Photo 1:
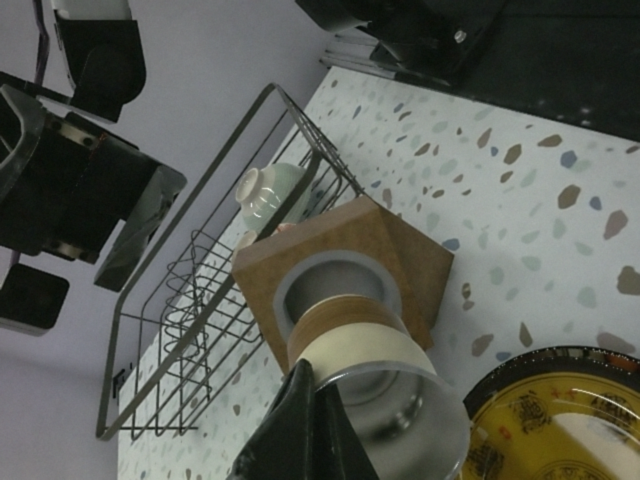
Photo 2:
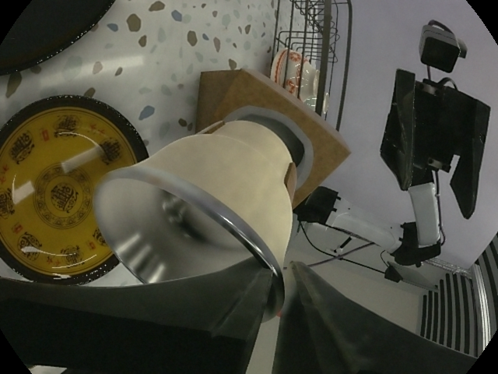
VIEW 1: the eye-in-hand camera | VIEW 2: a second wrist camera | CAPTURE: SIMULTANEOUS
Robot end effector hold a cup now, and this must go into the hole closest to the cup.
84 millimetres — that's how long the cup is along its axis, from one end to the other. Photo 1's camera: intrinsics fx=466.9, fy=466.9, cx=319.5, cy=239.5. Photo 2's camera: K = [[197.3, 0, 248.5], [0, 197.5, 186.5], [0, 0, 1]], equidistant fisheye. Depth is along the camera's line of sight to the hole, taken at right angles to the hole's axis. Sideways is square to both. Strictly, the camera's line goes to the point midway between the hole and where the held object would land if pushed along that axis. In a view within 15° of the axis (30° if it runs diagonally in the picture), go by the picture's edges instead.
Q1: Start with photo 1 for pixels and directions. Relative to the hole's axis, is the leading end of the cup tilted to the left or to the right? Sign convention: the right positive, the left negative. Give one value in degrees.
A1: -1
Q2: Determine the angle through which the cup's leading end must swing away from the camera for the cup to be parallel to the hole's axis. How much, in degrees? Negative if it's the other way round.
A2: 3
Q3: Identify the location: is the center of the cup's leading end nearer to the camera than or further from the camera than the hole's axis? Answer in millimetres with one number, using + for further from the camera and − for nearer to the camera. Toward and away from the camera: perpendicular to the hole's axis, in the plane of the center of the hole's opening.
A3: 7
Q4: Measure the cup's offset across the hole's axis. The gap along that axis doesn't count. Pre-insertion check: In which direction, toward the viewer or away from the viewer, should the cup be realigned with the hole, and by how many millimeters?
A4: Toward the viewer, 7 mm
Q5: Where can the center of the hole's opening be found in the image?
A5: (337, 312)
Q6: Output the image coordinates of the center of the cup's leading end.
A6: (345, 344)
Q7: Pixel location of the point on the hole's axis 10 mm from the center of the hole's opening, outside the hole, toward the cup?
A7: (339, 319)
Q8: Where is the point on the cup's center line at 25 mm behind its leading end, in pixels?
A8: (353, 368)
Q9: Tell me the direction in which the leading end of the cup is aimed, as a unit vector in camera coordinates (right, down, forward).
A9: [-0.10, -0.29, 0.95]
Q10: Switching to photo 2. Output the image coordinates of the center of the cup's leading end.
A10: (244, 168)
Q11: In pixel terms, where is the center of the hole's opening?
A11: (260, 156)
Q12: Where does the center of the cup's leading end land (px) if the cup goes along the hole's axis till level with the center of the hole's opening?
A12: (254, 150)
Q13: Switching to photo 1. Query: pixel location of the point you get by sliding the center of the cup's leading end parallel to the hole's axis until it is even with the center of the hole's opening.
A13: (339, 322)
